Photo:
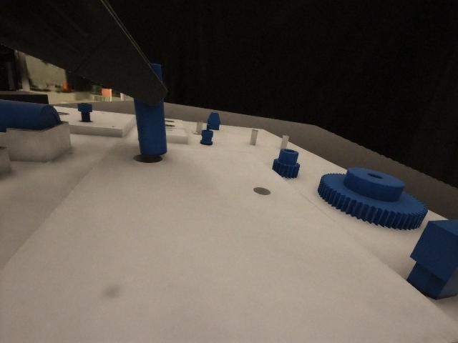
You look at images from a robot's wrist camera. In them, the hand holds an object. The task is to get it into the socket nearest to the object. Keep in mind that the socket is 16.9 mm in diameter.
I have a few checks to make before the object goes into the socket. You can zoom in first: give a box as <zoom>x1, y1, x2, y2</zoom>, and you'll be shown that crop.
<zoom>100, 90, 200, 190</zoom>
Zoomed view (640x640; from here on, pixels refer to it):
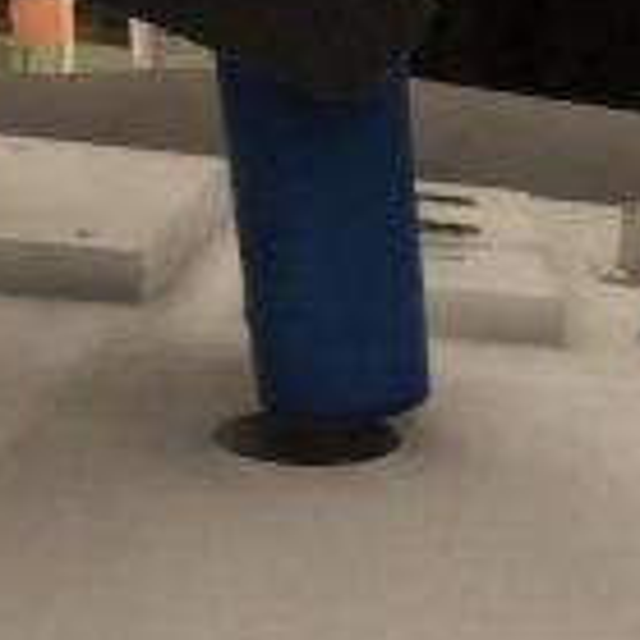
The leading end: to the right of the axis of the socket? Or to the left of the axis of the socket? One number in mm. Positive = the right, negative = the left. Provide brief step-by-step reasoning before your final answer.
Leading end at [346, 399], socket at [308, 435]
Gap along the axis ≈ 3.7 mm
Pushed straight in, it lands at [345, 435]
Its miss has a component of 37.3 px to the right
Scale that way ≈ 11.01 px/mm
Offset = 37.3 / 11.01 = 3.4 mm
So: 3.4
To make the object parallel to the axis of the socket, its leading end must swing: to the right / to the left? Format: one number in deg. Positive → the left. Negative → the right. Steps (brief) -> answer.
Leading end at [346, 399]
20 mm back along its center line: [325, 190]
If it were straight, that would be at [351, 190]
The difference has a component of 25.7 px to the left
At about 11.7 px/mm, that's 25.7 / 11.7 = 2.2 mm
Its upper end leans asin(2.2 / 20) = 6° that way, so its leading end points to the right
So: 6
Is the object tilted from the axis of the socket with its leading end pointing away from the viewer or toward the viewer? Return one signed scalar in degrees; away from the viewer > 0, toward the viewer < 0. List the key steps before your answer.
If it were straight, the object would be seen about 73° from end-on
It's seen about 72° from end-on
Its upper end leans 73 - 72 = 1° toward the viewer, so its leading end points away from the viewer
So: 1
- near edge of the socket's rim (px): [306, 464]
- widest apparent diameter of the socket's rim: 189 px
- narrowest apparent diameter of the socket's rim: 55 px
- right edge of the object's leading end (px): [431, 394]
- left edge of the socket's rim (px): [211, 432]
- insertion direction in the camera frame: [-0.14, 0.93, 0.34]
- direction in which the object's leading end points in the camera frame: [-0.04, 0.92, 0.40]
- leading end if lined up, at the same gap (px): [308, 398]
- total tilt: 6°
